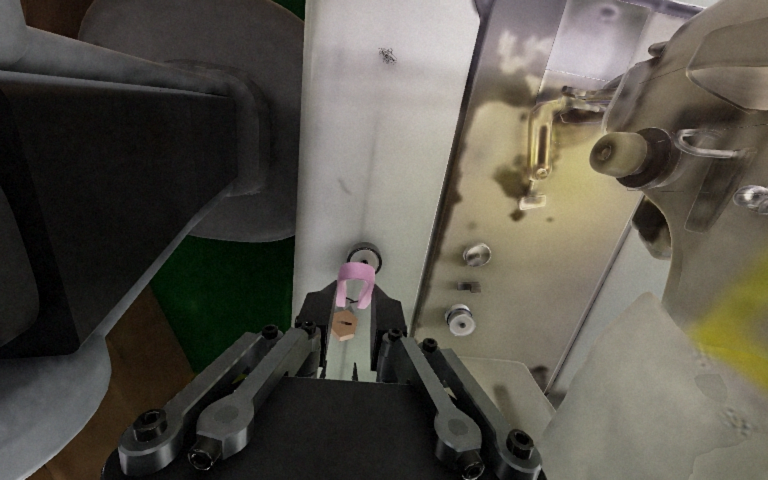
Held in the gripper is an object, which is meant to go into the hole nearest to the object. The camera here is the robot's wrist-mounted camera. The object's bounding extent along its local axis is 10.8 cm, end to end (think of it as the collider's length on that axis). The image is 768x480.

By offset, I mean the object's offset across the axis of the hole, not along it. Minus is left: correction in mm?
-3 mm
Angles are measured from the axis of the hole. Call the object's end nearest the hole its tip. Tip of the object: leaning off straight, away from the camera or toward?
Away
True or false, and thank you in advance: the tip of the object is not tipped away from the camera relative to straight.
False
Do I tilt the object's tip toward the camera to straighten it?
Yes.
